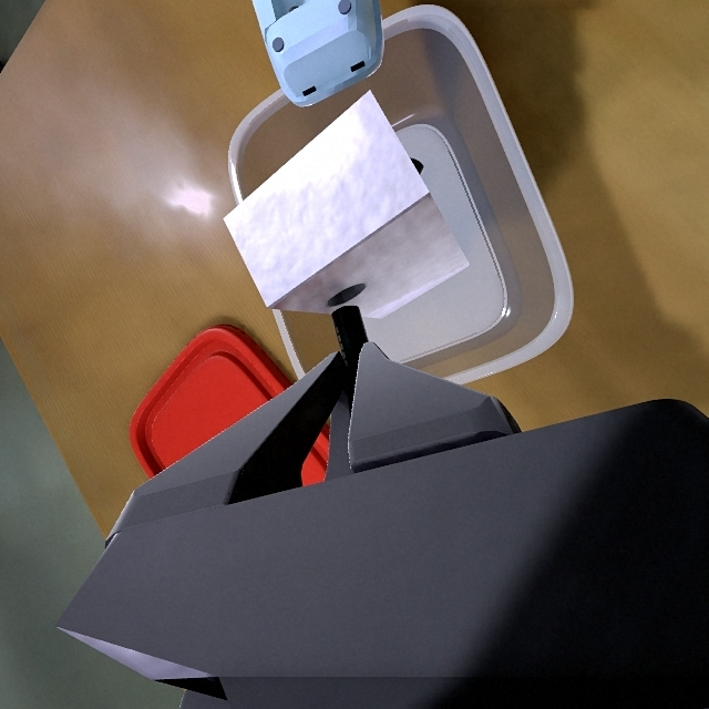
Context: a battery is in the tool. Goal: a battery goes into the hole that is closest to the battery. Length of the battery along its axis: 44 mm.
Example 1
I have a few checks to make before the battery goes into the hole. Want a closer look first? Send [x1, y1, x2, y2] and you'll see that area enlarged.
[290, 260, 430, 400]
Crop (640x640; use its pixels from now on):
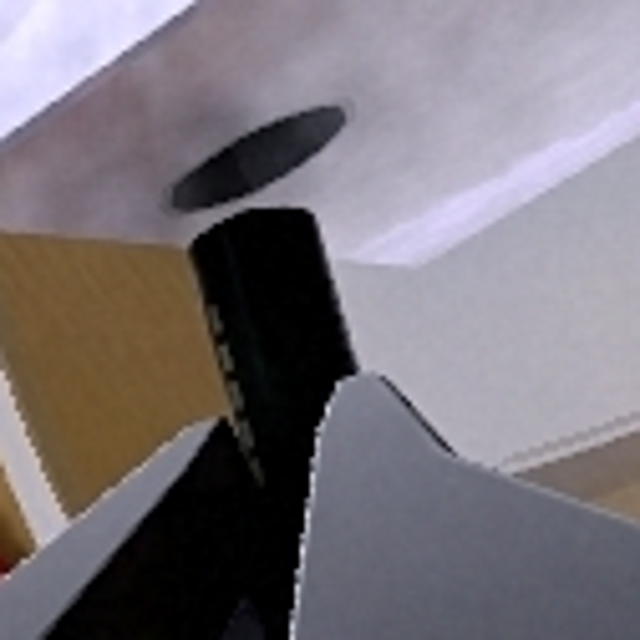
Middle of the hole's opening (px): (257, 161)
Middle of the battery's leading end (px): (246, 216)
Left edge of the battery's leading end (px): (185, 235)
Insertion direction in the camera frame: [-0.46, -0.88, 0.13]
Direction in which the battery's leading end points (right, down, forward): [-0.26, -0.94, 0.21]
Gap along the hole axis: 3.3 mm
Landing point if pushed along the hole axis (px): (227, 179)
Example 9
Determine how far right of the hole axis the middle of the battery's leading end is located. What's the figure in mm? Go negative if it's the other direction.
-2.6
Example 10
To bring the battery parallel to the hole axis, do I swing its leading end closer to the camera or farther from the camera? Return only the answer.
Closer
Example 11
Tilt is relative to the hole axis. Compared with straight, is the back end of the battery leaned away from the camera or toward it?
Toward the camera
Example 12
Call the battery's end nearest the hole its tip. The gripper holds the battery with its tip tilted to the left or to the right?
The tip is tilted to the right.
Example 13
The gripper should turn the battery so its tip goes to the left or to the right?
So the tip goes to the left.
